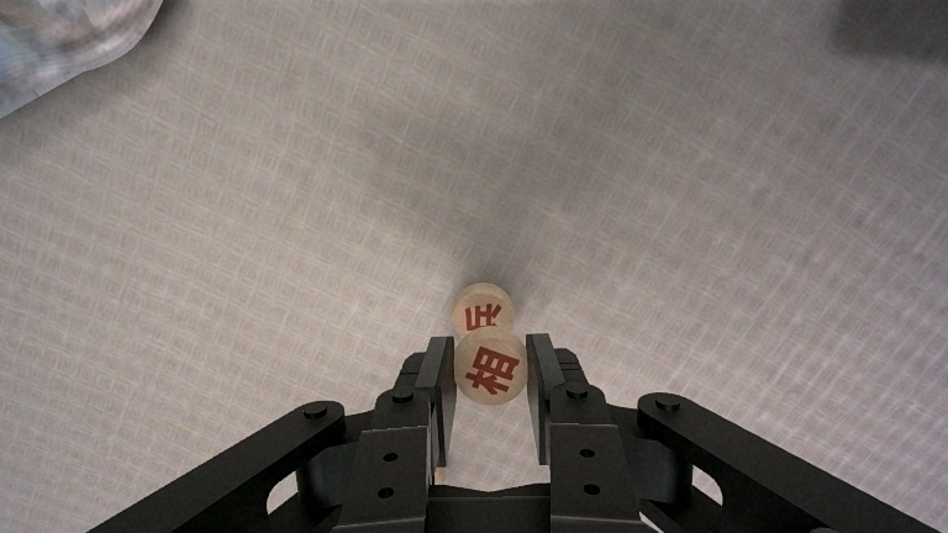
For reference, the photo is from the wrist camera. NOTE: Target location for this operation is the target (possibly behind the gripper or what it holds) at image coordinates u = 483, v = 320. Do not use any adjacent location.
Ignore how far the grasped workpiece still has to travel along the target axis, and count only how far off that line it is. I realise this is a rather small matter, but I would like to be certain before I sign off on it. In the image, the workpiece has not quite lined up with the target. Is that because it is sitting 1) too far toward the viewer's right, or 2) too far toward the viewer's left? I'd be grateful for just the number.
1
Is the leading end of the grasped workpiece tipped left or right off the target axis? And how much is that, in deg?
Right, 1°
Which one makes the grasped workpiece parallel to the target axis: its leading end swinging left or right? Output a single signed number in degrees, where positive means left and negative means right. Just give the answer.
1
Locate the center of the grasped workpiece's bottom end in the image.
(491, 358)
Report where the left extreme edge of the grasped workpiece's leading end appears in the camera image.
(455, 359)
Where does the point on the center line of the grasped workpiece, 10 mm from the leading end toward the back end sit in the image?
(491, 371)
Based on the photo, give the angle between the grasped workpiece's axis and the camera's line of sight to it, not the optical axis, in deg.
23°
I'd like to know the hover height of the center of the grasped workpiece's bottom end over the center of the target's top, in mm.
28.7 mm
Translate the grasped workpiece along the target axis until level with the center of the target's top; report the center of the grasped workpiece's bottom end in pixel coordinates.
(489, 320)
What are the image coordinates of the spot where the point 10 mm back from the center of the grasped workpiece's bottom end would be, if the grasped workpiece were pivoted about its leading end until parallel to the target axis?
(491, 375)
